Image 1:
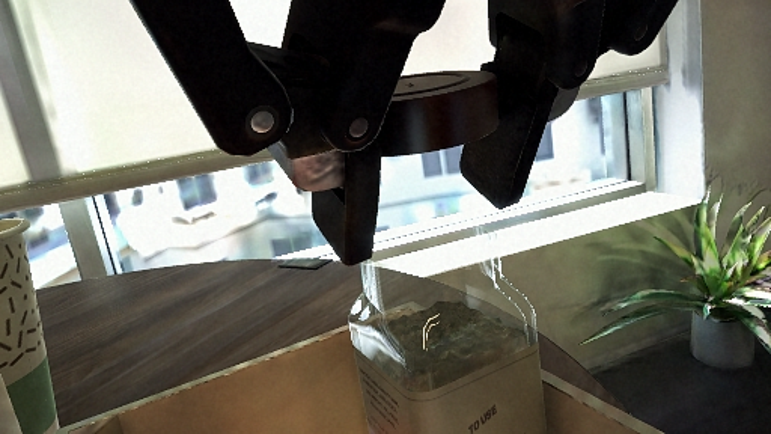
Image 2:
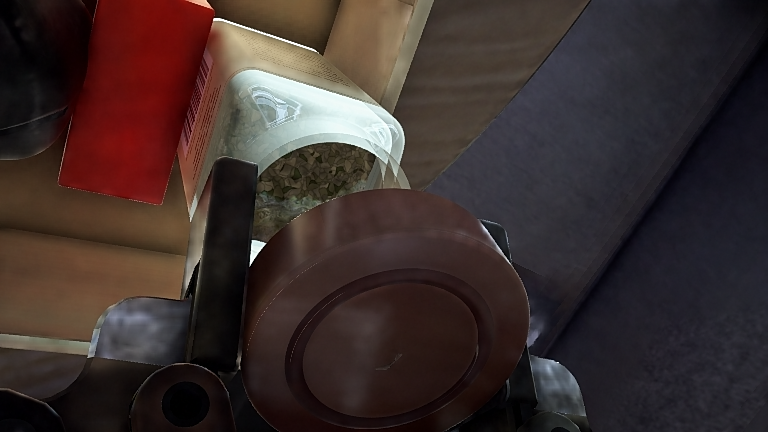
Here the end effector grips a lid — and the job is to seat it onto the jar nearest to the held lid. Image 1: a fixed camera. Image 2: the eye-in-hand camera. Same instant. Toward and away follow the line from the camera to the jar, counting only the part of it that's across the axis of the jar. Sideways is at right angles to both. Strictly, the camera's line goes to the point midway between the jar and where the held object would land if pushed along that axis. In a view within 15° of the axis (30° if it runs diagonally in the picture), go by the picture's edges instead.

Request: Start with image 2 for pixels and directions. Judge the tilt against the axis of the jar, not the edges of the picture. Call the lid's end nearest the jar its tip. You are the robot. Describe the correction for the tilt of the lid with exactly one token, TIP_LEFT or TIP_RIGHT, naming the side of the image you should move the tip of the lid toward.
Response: TIP_LEFT
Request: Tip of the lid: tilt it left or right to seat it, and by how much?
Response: Left by 8°
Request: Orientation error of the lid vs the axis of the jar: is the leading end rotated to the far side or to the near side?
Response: Near side
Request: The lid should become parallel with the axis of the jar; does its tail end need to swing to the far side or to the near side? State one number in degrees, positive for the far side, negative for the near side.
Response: -3
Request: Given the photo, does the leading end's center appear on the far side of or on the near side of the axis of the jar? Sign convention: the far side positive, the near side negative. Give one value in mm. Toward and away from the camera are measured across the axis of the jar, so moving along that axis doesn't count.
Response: +0.7
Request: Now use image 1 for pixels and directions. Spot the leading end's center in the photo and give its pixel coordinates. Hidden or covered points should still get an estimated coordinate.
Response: (413, 132)
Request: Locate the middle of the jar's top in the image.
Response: (426, 243)
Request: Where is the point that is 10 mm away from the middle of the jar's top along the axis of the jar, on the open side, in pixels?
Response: (421, 207)
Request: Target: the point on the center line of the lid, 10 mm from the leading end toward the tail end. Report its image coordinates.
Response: (408, 94)
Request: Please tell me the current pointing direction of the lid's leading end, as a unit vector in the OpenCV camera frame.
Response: [0.14, 0.92, 0.37]
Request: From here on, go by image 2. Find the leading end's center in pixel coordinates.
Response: (374, 303)
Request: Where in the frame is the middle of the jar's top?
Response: (324, 223)
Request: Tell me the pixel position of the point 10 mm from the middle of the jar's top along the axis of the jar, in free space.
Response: (337, 245)
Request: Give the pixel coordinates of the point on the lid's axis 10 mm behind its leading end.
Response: (388, 344)
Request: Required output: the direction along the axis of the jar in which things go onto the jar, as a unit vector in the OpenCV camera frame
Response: [-0.33, -0.41, 0.85]
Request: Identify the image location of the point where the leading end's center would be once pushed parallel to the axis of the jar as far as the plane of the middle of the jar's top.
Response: (327, 225)
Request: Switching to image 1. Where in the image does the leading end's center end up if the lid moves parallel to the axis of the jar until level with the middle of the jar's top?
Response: (429, 242)
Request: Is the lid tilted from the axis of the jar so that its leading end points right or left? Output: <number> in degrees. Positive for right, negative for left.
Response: -1
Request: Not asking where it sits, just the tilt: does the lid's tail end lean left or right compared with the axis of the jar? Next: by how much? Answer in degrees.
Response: Right, 1 deg
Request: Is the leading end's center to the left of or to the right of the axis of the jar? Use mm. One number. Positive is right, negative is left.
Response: +0.7
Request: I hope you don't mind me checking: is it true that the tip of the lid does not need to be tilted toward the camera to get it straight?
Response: No
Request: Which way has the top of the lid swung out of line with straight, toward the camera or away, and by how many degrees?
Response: Toward the camera, 8°
